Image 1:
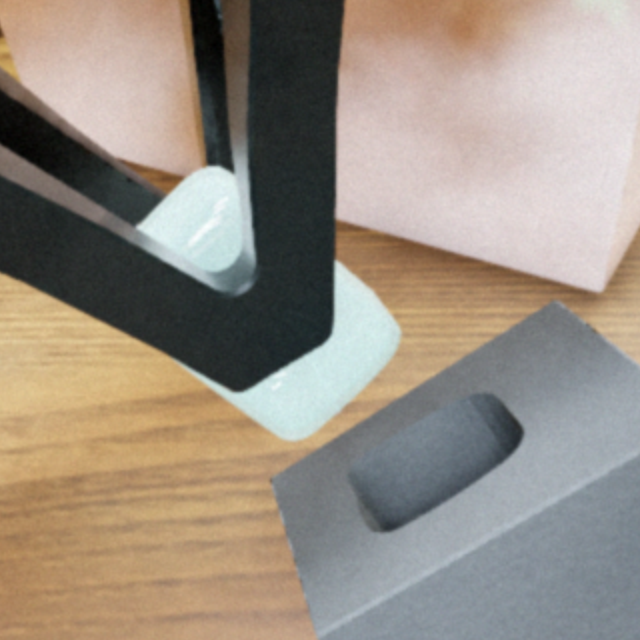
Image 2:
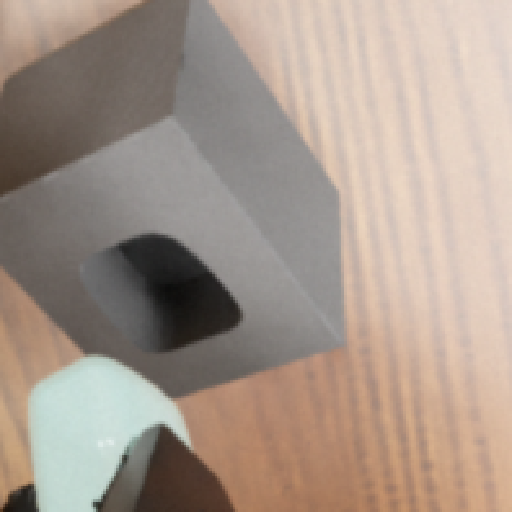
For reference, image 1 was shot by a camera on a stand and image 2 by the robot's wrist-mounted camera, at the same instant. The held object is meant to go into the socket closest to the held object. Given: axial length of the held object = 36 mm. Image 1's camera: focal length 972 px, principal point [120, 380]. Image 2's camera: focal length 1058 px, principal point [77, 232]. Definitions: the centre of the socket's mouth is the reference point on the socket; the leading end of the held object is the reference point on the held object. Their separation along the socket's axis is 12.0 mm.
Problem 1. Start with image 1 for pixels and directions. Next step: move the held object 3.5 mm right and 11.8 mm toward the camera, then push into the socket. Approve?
Not yet. Swing the held object's tail end 12° right and 11° away from the camera, pivoting on its leading end. Then make that move, and guide it straight in.
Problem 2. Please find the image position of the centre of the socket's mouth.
[431, 458]
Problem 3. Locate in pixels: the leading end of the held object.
[340, 374]
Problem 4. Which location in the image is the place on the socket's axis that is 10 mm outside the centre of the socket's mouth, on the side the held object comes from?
[393, 404]
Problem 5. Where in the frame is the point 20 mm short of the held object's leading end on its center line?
[245, 297]
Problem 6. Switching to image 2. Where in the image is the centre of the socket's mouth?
[157, 295]
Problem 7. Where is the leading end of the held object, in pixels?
[100, 391]
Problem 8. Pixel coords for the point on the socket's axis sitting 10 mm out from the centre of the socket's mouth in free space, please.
[151, 344]
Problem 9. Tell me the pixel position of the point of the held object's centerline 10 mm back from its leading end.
[109, 447]
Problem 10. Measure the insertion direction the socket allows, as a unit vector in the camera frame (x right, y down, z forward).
[0.16, -0.67, 0.72]
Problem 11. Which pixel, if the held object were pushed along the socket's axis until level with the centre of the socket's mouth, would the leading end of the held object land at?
[110, 333]
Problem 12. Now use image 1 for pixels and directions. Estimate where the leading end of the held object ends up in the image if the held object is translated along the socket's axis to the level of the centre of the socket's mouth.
[383, 434]
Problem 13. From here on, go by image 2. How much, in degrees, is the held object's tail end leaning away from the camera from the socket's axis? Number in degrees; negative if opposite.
+2
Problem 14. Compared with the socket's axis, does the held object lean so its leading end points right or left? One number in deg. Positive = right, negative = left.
-16
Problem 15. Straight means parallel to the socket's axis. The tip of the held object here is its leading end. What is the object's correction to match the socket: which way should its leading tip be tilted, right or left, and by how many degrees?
Right, 16 degrees
